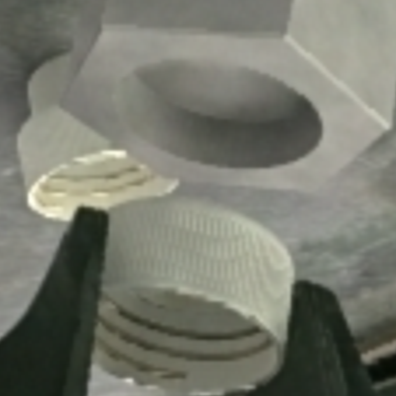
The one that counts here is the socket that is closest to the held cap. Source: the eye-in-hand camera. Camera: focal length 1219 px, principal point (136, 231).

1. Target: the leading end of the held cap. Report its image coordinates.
(187, 253)
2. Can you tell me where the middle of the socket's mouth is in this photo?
(217, 118)
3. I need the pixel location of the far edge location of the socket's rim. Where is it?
(207, 164)
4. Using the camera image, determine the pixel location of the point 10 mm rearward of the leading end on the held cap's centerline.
(176, 316)
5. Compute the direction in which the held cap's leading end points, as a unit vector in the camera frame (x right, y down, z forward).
[0.18, -0.83, 0.53]
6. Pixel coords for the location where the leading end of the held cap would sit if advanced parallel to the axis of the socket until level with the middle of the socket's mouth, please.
(215, 117)
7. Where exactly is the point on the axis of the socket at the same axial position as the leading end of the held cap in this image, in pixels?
(189, 253)
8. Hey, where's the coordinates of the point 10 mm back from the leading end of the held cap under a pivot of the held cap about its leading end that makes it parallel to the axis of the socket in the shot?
(174, 321)
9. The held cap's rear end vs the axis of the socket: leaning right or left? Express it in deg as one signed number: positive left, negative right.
-1
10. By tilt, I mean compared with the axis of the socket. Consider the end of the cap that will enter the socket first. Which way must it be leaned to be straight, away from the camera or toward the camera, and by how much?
Toward the camera, 9°
